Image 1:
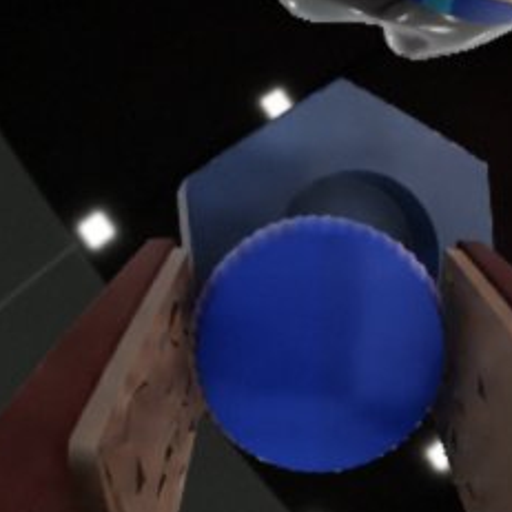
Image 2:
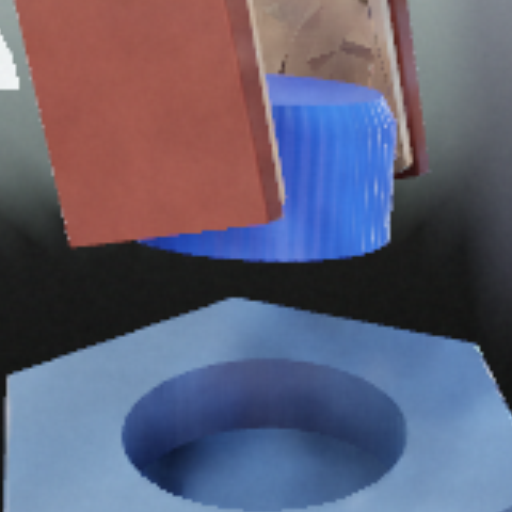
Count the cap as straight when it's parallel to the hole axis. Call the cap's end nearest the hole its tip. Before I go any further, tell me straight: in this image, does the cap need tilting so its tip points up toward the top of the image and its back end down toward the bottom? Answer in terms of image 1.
No

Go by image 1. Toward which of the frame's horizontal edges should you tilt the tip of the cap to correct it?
Toward the bottom edge

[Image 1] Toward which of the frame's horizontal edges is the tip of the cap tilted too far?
Toward the top edge

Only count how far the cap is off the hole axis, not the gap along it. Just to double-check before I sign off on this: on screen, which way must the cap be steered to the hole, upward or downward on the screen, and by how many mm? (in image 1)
Upward, 11.4 mm

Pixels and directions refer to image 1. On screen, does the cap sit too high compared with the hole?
No

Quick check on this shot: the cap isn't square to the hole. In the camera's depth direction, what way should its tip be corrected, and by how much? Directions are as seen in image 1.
Toward the camera, 11.8°

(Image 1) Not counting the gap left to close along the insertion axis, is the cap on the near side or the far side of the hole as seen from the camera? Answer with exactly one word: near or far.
near

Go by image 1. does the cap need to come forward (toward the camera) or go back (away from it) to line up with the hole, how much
back, 10.3 mm
